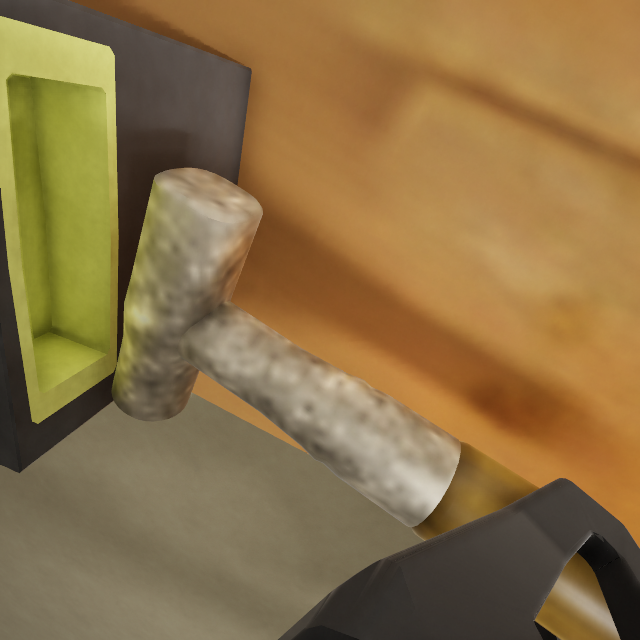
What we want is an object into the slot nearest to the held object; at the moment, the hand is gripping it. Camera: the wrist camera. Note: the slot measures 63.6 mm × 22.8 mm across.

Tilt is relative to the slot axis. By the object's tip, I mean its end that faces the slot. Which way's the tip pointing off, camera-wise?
Toward the camera.

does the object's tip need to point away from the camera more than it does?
yes

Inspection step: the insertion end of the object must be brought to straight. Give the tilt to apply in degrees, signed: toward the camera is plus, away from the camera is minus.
-3°

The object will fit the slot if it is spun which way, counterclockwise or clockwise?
clockwise

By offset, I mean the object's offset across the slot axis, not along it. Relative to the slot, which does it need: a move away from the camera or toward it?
toward

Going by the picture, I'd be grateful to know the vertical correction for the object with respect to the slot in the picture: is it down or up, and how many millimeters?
Up, 2.4 mm

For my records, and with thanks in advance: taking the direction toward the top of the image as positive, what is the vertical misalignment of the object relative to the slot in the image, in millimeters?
-2.4 mm

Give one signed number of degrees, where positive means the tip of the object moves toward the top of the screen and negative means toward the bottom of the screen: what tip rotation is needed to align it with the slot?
-14
